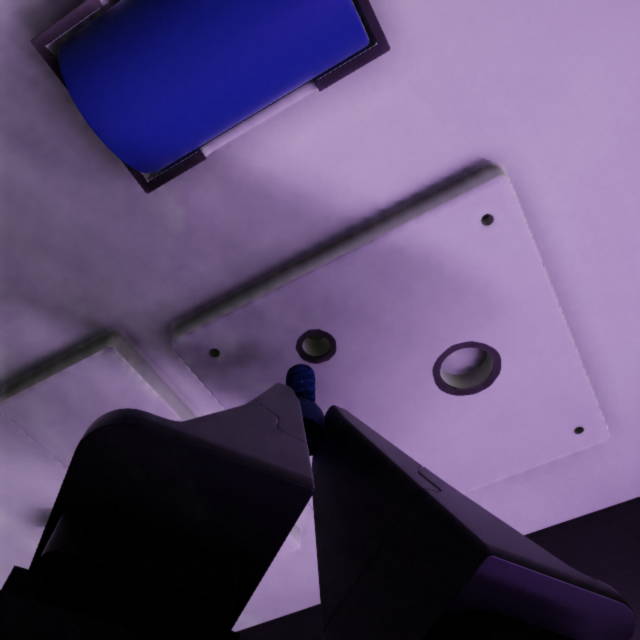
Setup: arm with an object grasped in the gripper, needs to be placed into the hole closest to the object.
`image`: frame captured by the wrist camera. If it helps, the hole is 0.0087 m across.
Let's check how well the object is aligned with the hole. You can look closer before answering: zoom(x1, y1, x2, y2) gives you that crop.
zoom(240, 300, 380, 440)
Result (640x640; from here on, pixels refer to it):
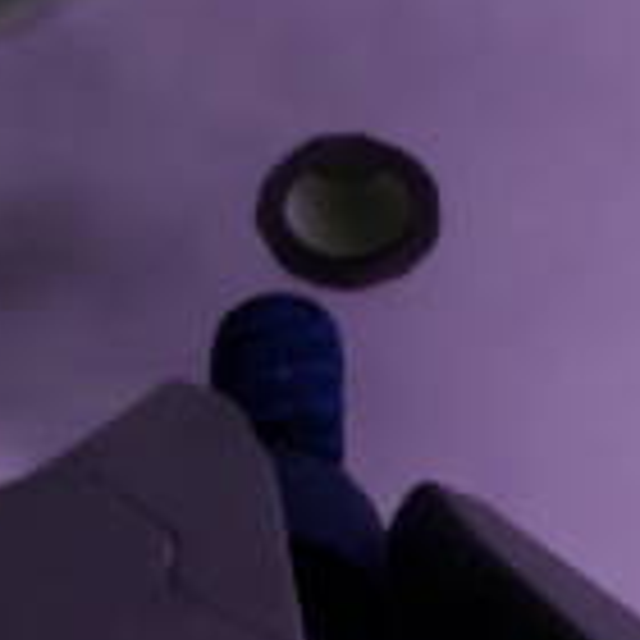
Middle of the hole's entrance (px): (349, 214)
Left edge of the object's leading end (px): (211, 348)
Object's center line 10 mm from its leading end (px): (274, 438)
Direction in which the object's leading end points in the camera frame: [-0.01, -0.45, 0.89]
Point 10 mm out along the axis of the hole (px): (350, 304)
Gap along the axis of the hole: 15 mm
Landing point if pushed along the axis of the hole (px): (280, 206)
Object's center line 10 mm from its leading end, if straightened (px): (275, 453)
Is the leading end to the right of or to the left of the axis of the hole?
Left
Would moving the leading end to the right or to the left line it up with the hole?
Right
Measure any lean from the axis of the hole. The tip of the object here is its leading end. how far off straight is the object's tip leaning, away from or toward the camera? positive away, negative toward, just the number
+6.2°
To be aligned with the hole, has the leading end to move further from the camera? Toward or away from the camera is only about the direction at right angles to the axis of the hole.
Yes
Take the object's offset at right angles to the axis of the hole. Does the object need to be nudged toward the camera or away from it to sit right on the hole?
Away from it
